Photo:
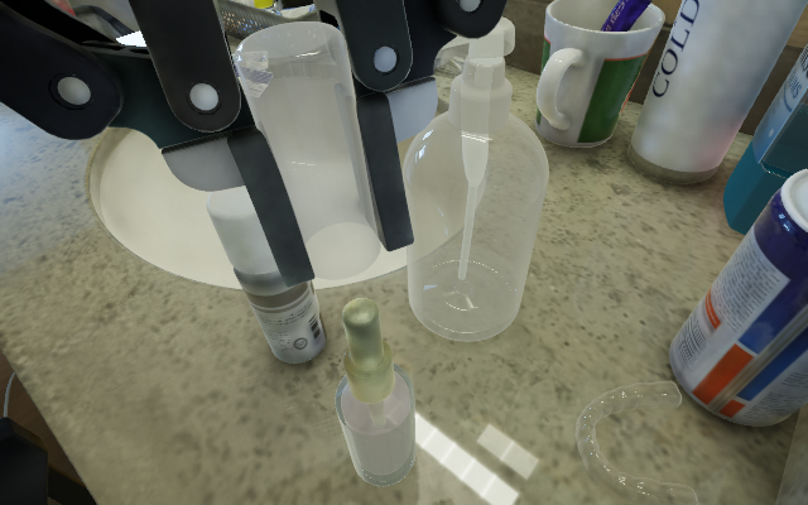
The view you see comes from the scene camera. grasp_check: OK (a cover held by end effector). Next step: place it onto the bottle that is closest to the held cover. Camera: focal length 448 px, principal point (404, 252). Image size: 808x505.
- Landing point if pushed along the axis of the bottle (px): (355, 319)
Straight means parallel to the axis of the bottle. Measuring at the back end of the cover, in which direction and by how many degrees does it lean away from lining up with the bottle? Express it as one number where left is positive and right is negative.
+2°
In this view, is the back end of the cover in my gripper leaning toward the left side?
Yes
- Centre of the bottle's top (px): (360, 311)
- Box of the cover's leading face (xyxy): [301, 222, 381, 280]
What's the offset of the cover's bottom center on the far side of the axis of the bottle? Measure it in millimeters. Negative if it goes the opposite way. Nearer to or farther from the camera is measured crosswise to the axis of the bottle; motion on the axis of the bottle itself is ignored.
-2.9
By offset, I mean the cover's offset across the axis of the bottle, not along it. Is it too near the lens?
Yes
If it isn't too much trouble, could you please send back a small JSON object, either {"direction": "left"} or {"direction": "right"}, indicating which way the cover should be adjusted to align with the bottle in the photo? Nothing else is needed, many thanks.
{"direction": "right"}
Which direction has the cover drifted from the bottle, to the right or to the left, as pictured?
It has drifted to the left.
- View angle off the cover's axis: 46 deg
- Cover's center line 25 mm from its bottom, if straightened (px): (325, 172)
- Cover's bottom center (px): (341, 249)
